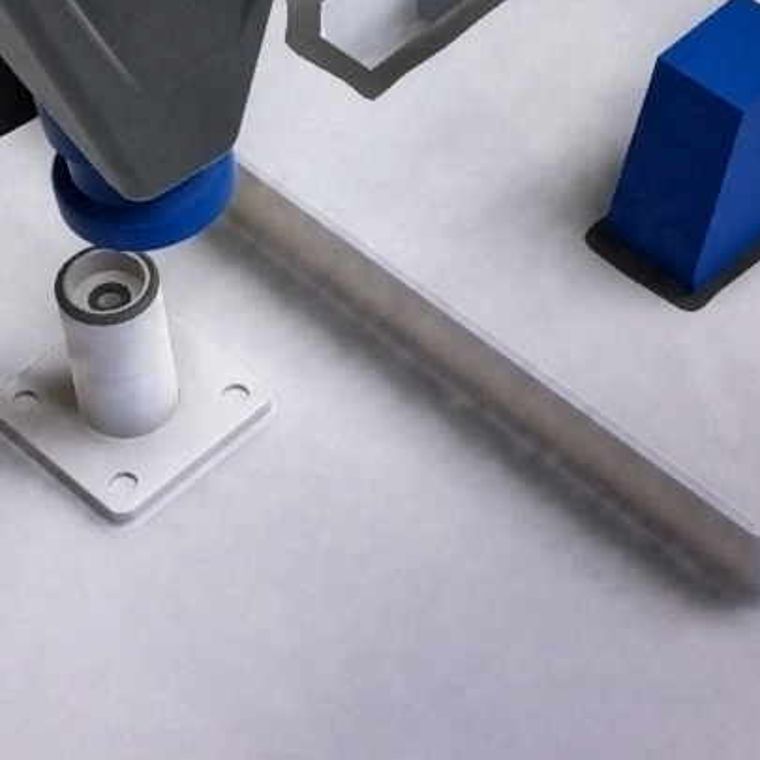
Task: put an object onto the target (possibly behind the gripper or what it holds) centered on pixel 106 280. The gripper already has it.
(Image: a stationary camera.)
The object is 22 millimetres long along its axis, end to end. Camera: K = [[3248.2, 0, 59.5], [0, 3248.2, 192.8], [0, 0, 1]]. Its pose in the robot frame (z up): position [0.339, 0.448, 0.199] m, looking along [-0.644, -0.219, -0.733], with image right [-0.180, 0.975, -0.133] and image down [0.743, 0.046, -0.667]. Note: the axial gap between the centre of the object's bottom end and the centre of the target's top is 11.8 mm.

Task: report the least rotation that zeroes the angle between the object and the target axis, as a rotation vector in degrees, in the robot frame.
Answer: [-4, 0, 0]
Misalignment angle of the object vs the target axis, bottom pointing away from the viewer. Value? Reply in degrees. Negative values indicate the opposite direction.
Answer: -1.2
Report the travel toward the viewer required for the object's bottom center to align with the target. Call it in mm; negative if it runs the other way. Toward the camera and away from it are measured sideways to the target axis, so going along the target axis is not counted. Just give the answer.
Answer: -2
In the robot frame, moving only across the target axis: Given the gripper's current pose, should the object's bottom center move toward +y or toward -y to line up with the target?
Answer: -y
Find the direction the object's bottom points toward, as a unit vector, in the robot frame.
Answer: [0.00, 0.06, -1.00]
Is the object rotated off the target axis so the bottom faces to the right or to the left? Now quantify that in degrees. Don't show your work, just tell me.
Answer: 3.5° right
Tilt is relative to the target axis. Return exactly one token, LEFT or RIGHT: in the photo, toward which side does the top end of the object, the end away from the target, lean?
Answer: LEFT
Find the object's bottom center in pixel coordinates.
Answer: (147, 187)
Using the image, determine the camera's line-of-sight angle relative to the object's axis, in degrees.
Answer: 43.9
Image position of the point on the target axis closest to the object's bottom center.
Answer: (87, 180)
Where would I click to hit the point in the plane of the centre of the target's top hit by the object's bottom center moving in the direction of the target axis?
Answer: (164, 287)
